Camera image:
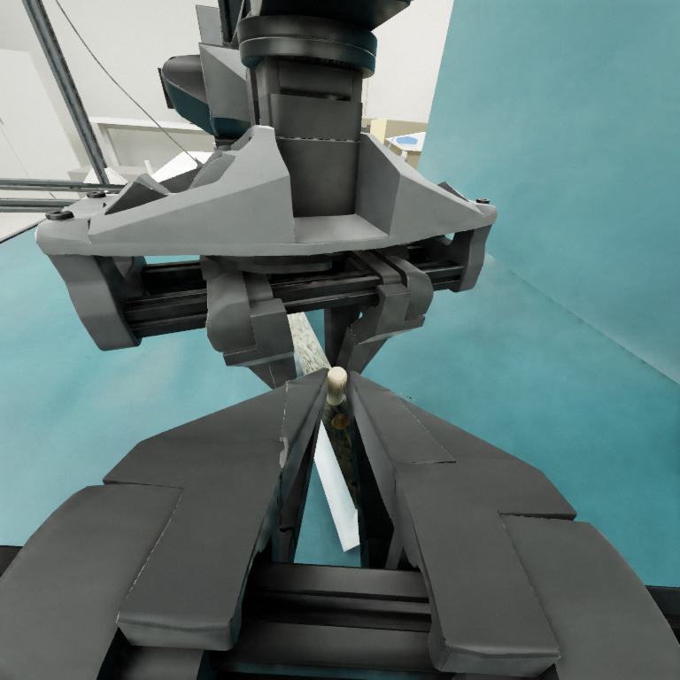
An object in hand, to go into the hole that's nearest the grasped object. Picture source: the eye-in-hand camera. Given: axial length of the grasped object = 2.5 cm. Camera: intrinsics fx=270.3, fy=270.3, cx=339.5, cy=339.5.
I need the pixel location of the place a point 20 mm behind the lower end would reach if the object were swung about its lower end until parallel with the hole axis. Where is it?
(337, 369)
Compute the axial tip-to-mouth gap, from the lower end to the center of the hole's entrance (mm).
3.2 mm
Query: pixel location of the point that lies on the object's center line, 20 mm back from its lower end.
(337, 378)
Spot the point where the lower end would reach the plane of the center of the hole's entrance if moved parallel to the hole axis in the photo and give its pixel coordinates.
(334, 403)
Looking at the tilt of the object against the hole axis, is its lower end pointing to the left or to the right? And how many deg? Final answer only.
left, 1°
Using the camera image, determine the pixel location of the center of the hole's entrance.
(340, 421)
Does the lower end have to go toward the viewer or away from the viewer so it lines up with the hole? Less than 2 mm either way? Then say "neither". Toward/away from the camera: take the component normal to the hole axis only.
toward
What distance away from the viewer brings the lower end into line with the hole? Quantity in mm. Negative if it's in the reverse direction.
-9.5
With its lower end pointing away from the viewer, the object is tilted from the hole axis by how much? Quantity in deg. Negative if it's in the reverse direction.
14
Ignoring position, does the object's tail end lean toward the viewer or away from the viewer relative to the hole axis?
toward
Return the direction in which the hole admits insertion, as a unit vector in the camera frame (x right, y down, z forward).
[-0.07, 0.77, 0.63]
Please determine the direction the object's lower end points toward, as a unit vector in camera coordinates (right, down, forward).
[-0.07, 0.60, 0.80]
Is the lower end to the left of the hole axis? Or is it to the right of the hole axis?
left
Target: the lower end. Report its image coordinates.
(334, 399)
